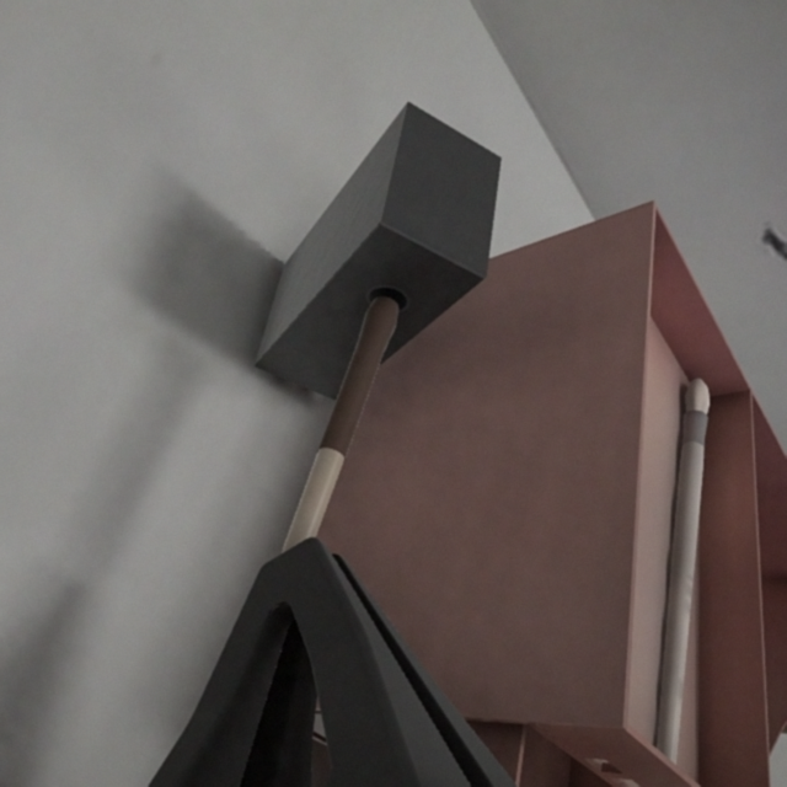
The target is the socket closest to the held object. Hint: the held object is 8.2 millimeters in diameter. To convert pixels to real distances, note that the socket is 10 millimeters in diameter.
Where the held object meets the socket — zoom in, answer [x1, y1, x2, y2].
[300, 210, 510, 420]
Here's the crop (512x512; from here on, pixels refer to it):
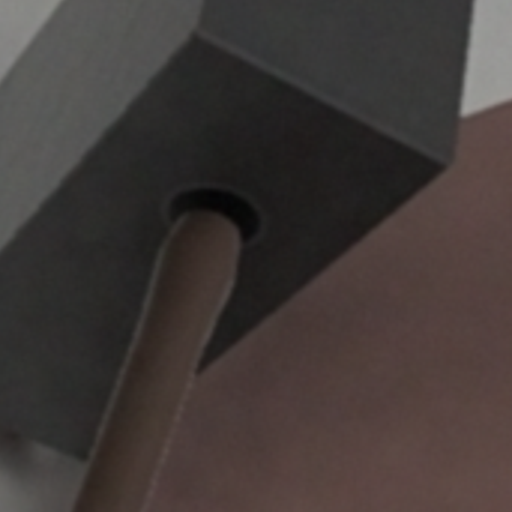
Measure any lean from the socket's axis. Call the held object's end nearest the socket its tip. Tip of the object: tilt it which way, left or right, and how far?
7° to the left
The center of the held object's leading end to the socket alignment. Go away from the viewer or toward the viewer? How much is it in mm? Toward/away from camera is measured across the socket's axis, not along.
Away, 3.2 mm
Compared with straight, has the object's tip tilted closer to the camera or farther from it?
Farther from the camera.
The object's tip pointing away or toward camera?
away
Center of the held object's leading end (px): (209, 231)
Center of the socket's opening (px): (214, 217)
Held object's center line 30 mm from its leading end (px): (125, 461)
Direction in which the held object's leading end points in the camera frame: [0.27, -0.80, 0.53]
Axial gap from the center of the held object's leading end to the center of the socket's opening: 4.3 mm
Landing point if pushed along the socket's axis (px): (216, 199)
